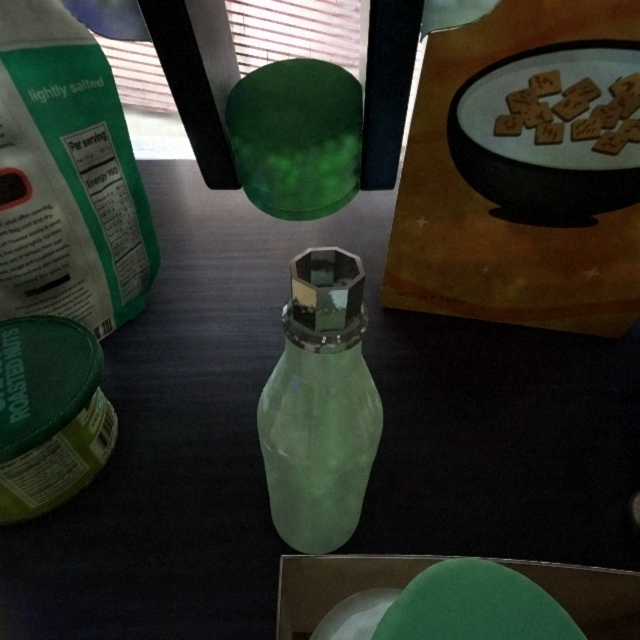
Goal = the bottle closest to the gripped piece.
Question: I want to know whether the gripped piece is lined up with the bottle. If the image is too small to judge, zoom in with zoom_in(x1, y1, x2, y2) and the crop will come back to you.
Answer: zoom_in(130, 20, 520, 410)
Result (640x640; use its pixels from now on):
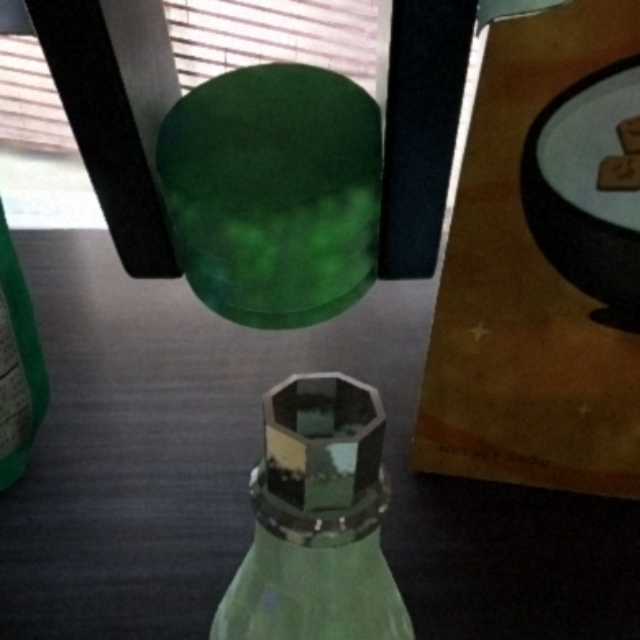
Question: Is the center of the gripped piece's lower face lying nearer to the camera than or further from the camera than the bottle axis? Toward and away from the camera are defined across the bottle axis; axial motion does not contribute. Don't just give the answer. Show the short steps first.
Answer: Bottom at (285, 260), bottle at (323, 406)
Gap along the axis ≈ 25.9 mm
Pushed straight on, it lands at (286, 419)
Its miss has a component of 13.6 px nearer to the camera
Scale that way ≈ 3.78 px/mm
Offset = 13.6 / 3.78 = 3.6 mm
Final answer: Nearer
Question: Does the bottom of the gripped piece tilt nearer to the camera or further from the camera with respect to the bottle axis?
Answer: Further
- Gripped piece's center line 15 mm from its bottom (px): (272, 157)
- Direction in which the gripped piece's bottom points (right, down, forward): [0.06, 0.43, 0.90]
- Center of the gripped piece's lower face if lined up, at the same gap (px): (331, 249)
